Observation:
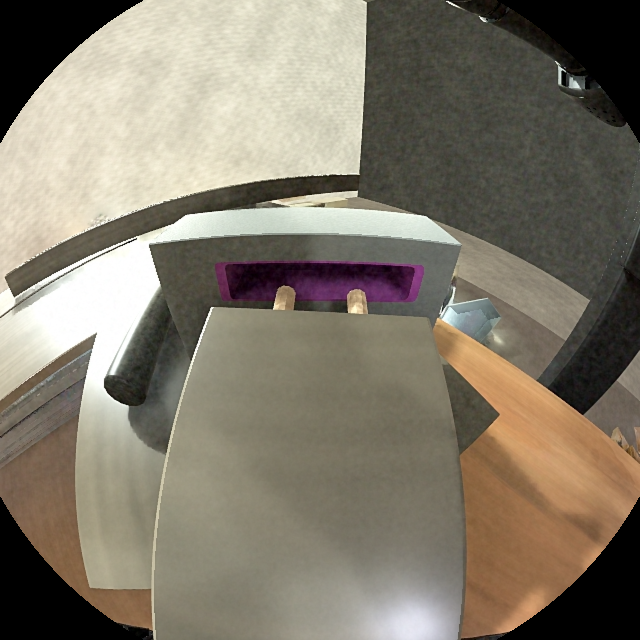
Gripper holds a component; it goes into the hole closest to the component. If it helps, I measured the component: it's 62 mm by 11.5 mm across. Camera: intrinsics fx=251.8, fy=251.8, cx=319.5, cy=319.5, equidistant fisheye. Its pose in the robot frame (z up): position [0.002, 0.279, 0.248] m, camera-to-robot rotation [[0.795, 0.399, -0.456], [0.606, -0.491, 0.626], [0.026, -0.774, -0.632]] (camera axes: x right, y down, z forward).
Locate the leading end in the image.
[321, 292]
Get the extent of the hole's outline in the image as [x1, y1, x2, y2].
[224, 264, 416, 300]
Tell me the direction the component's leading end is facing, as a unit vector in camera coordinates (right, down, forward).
[0.03, -0.77, 0.64]
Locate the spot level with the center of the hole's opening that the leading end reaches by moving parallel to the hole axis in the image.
[320, 281]
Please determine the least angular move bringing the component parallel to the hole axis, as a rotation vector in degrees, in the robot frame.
[-9, -7, 3]
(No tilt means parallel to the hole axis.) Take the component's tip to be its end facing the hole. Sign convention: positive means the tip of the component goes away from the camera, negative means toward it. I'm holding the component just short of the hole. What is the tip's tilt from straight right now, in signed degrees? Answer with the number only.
-11
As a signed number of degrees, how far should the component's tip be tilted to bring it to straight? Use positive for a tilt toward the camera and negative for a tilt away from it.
-11°
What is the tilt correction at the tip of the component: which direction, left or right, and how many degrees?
Left, 4°
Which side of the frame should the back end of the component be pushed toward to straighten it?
Right
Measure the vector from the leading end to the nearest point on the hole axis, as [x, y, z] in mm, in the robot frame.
[0.1, 0.1, 0.0]
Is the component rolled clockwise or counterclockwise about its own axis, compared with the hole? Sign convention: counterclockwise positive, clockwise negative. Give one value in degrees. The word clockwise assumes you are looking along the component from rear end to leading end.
0
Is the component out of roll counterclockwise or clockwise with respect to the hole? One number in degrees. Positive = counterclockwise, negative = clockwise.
0
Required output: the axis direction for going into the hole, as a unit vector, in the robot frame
[-0.63, 0.78, 0.00]
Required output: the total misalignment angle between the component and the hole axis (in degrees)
12°
